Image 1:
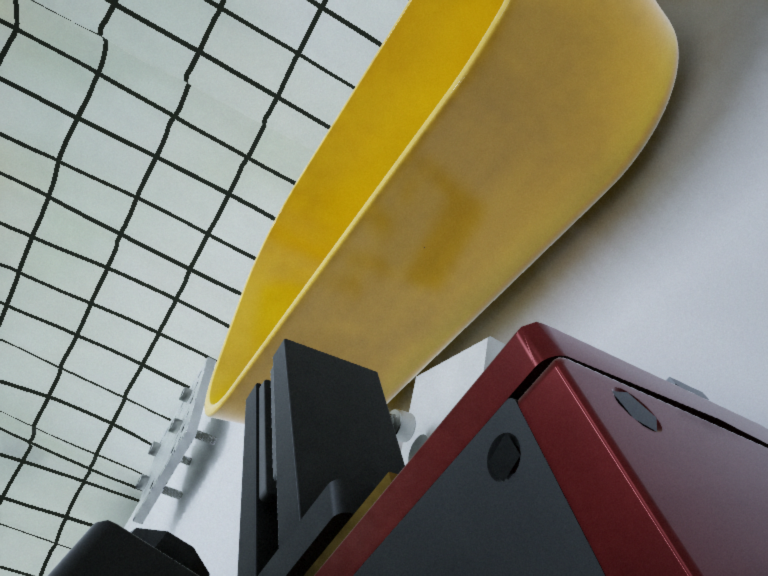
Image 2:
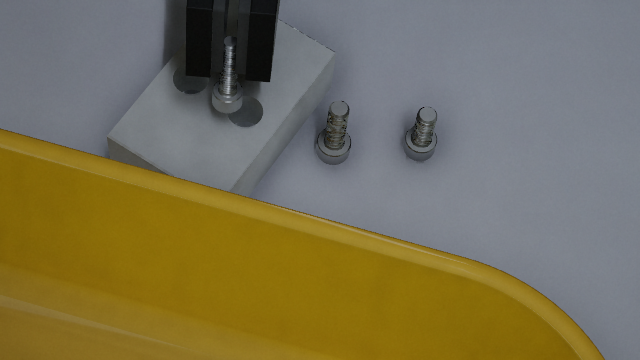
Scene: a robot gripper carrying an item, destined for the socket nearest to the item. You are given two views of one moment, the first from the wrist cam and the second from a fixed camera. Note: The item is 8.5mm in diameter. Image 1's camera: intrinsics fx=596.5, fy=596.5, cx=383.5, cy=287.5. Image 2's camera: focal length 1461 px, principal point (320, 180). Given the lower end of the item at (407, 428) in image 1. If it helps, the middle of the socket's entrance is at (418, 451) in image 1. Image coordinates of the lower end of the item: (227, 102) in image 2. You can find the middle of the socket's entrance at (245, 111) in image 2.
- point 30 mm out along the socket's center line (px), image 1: (327, 412)
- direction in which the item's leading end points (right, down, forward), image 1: [0.83, 0.35, 0.44]
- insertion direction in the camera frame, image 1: [0.84, 0.44, 0.31]
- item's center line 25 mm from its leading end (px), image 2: (230, 43)
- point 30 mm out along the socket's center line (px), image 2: (247, 56)
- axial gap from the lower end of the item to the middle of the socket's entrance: 6.7 mm
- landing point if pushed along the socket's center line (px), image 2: (226, 114)
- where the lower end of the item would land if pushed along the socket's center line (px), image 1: (427, 436)
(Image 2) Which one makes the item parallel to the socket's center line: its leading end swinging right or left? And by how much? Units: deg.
right, 1 degree
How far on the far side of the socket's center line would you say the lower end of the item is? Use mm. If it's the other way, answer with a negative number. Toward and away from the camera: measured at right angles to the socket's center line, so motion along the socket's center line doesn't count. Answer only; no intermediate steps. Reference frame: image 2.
-1.1
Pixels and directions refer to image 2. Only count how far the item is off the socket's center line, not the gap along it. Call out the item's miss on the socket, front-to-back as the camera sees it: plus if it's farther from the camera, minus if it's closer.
-1.1 mm
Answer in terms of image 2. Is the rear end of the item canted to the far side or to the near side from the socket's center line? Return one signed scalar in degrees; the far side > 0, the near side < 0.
9
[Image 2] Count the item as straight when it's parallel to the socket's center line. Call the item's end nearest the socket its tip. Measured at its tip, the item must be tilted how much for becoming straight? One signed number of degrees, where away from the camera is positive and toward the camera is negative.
+9°
